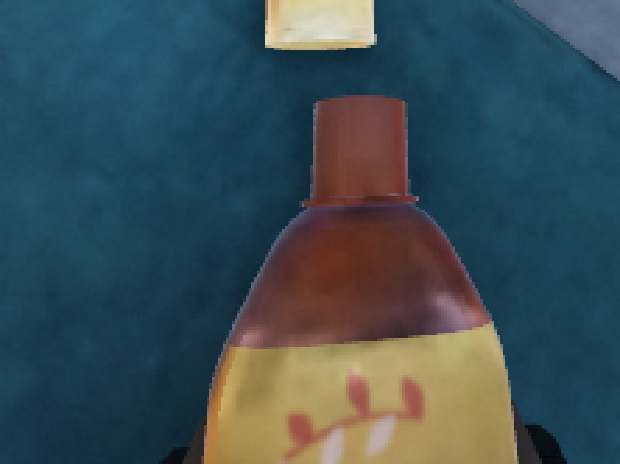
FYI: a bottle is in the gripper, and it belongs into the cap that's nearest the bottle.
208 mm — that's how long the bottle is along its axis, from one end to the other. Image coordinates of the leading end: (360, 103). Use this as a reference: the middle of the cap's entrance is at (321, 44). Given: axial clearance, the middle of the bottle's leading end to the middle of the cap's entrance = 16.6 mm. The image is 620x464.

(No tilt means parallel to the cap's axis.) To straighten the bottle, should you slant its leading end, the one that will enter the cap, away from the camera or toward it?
toward
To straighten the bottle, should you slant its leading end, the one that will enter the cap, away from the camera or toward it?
toward
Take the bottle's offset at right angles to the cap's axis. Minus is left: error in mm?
10.8 mm
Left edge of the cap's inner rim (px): (274, 45)
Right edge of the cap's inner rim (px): (366, 43)
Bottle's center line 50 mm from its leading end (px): (363, 323)
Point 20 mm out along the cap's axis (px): (321, 118)
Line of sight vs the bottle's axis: 80°
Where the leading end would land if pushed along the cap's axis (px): (359, 42)
